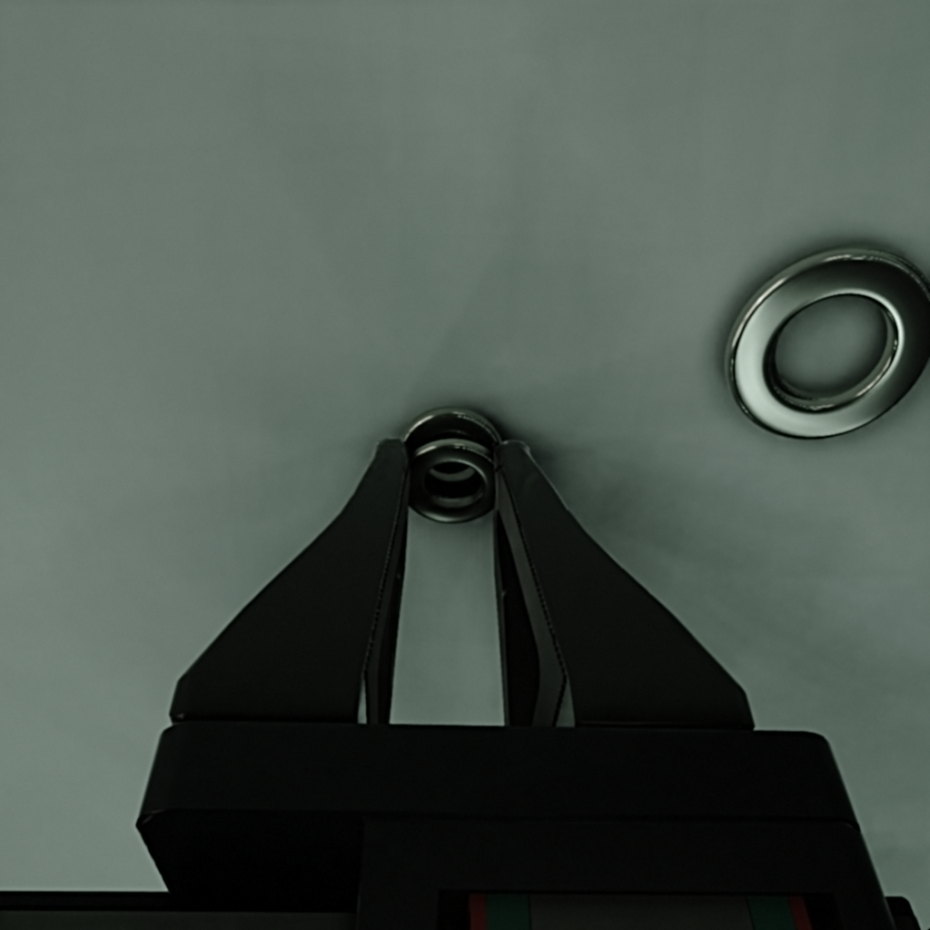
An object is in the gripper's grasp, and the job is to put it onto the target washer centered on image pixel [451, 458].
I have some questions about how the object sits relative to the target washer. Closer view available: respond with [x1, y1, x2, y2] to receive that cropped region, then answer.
[320, 330, 540, 550]
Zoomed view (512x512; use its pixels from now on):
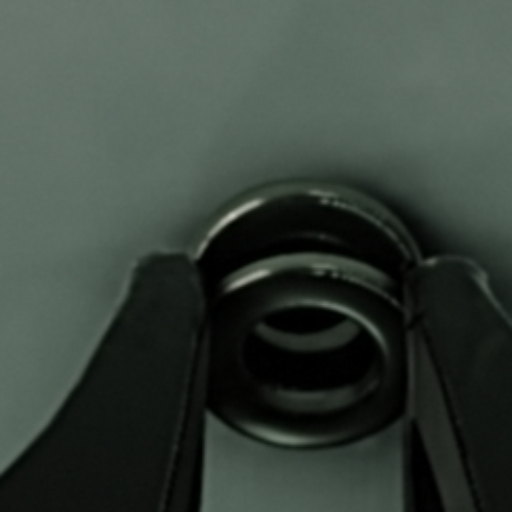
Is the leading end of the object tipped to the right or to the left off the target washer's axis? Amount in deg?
right, 0.4 deg
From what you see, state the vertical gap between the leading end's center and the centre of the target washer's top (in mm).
4.4 mm
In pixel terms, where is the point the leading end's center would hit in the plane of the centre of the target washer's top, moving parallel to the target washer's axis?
[308, 317]
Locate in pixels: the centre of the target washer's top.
[305, 297]
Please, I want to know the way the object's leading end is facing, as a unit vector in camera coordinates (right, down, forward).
[-0.01, -0.64, 0.77]
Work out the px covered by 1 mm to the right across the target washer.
12.3
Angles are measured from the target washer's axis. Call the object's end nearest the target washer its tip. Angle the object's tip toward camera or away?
away
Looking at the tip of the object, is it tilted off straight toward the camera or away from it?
Toward
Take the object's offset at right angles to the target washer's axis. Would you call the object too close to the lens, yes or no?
No
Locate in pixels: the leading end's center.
[308, 347]
